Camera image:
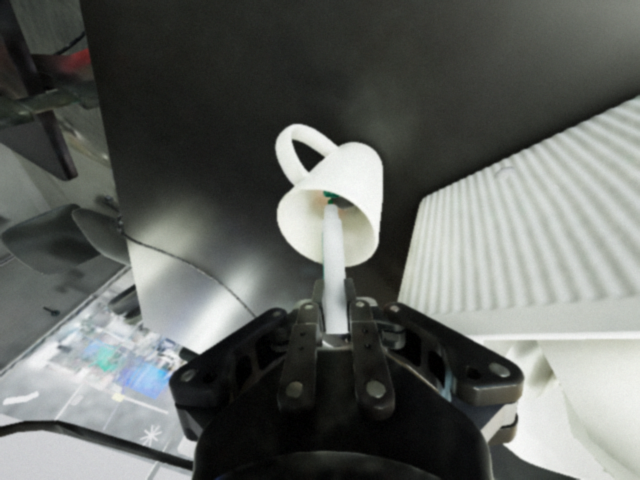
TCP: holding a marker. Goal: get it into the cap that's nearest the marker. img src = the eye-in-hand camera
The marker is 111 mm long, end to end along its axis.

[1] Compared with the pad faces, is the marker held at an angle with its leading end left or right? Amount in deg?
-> 1° right
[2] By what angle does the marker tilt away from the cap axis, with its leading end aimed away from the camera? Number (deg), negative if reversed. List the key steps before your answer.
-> If it were straight, the marker would be seen about 77° from end-on
It's seen about 62° from end-on
Its rear end leans 77 - 62 = 15° closer to the camera, so its leading end points farther from the camera
=> 15
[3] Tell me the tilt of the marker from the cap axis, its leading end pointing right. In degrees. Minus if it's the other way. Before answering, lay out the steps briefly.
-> Leading end at (330, 199)
50 mm back along its center line: (333, 253)
If it were straight, that would be at (328, 254)
The difference has a component of 4.5 px right
At about 1.15 px/mm, that's 4.5 / 1.15 = 3.9 mm
Its rear end leans asin(3.9 / 50) = 4° that way, so its leading end points left
=> -4
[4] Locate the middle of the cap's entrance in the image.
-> (332, 195)
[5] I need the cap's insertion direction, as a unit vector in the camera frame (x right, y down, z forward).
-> [0.04, -1.00, 0.04]
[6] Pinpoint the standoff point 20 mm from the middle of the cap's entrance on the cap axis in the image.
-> (331, 217)
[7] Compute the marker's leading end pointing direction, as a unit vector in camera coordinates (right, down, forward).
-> [-0.03, -0.95, 0.31]
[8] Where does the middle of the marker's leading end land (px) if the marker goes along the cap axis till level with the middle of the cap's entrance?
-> (330, 196)
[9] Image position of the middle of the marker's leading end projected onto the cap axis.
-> (332, 198)
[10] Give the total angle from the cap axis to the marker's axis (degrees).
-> 16
